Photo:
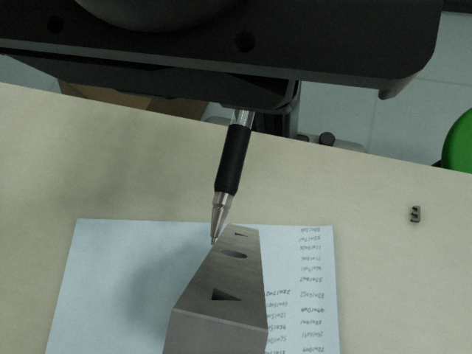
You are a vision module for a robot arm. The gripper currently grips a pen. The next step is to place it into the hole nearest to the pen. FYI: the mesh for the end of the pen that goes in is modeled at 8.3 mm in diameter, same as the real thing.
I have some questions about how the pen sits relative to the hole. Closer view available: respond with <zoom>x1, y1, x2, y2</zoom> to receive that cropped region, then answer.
<zoom>160, 180, 290, 310</zoom>
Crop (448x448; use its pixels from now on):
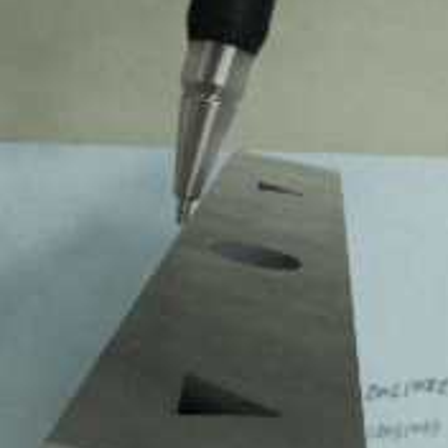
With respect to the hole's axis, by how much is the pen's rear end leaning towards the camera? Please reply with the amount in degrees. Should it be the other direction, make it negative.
-13
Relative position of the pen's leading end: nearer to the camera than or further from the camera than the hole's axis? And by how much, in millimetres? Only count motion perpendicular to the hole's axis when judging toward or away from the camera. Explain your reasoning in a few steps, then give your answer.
Leading end at (179, 224), hole at (255, 255)
Gap along the axis ≈ 1.4 mm
Pushed straight in, it lands at (177, 235)
Its miss has a component of 3.9 px further from the camera
Scale that way ≈ 1.78 px/mm
Offset = 3.9 / 1.78 = 2.2 mm
Final answer: further, 2.2 mm
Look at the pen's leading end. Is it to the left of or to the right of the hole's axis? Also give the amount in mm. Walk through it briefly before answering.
Leading end at (179, 224), hole at (255, 255)
Gap along the axis ≈ 1.4 mm
Pushed straight in, it lands at (177, 235)
Its miss has a component of 80.6 px to the left
Scale that way ≈ 8.34 px/mm
Offset = 80.6 / 8.34 = 9.7 mm
Final answer: left, 9.7 mm
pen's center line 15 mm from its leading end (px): (208, 104)
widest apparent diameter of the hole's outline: 95 px
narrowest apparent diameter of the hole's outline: 21 px
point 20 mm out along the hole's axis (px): (289, 90)
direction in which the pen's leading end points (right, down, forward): [-0.22, 0.95, -0.23]
